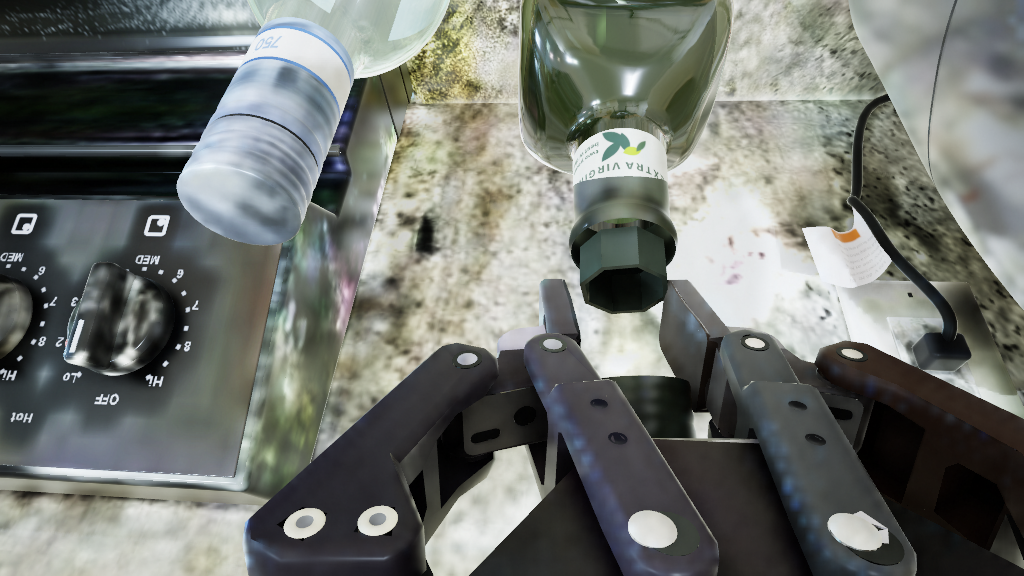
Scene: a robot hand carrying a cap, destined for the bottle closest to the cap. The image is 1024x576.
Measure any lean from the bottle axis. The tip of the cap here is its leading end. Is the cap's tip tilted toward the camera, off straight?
Yes.
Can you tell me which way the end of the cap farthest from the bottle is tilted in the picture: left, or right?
Right
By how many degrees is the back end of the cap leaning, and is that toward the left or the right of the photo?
2°, toward the right.
